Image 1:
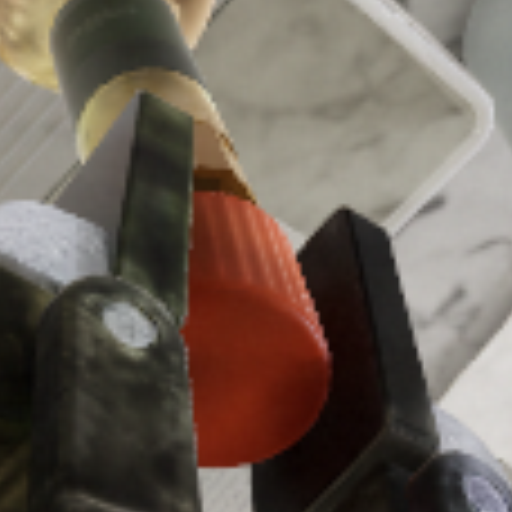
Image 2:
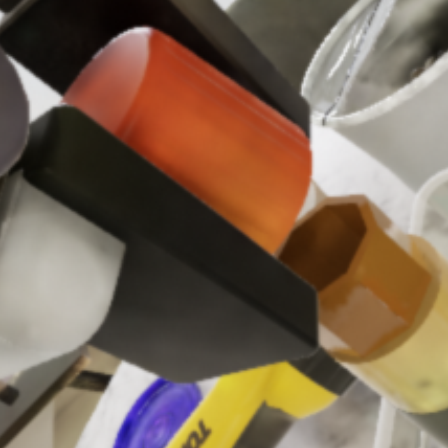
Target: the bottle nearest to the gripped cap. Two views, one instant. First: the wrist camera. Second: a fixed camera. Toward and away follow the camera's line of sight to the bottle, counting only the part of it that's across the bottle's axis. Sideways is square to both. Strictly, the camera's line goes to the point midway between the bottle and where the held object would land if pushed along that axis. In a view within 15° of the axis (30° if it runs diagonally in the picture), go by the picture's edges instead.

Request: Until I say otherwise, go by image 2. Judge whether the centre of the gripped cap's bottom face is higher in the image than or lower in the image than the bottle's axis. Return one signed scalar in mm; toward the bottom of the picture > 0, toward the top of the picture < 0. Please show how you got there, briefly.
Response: Leading end at (237, 205), bottle at (317, 250)
Gap along the axis ≈ 13.2 mm
Pushed straight on, it lands at (309, 265)
Its miss has a component of 16.9 px toward the bottom of the picture
Scale that way ≈ 7.76 px/mm
Offset = 16.9 / 7.76 = 2.2 mm
So: +2.2

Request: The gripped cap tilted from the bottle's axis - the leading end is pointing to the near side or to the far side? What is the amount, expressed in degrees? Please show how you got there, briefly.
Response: If it were straight, the gripped cap would be seen about 65° from end-on
It's seen about 57° from end-on
Its rear end leans 65 - 57 = 8° to the near side, so its leading end points to the far side
So: Far side, 8 degrees

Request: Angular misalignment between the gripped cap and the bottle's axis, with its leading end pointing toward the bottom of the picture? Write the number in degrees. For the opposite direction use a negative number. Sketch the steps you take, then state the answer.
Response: Leading end at (237, 205)
20 mm back along its center line: (103, 111)
If it were straight, that would be at (107, 96)
The difference has a component of 13.7 px toward the bottom of the picture
At about 9.57 px/mm, that's 13.7 / 9.57 = 1.4 mm
Its rear end leans asin(1.4 / 20) = 4° that way, so its leading end points toward the top of the picture
So: -4

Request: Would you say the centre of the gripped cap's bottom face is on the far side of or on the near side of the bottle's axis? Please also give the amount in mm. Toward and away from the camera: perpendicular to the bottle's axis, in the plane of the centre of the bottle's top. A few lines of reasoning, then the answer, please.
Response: Image 2: leading end at (237, 205), bottle at (317, 250)
Image 1: leading end at (199, 276), bottle at (187, 225)
Let g be the gap along the axis, d the offset away from image 2's camera, and s the offset downward in image 2
s ≈ 2.2 mm
In image 2 it looks 10.5 mm out along the axis: 0.84 g + 0.54 d - 0.01 s = 10.5
In image 1 it looks -0.7 mm across the axis (right is positive): 0.98 d + 0.17 s = -0.7
Solving: g = 13.2 mm, d = -1.1 mm
So: Near side, 1.1 mm
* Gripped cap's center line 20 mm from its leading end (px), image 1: (212, 390)
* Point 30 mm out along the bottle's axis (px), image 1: (246, 386)
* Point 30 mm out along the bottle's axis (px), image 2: (141, 98)
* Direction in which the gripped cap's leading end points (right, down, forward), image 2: [0.70, 0.48, 0.53]
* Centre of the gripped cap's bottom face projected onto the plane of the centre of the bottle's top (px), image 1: (177, 213)

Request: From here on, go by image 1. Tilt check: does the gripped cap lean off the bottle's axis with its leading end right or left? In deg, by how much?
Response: Right, 8 degrees

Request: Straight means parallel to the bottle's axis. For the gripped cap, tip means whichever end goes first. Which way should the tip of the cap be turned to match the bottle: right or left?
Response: Left
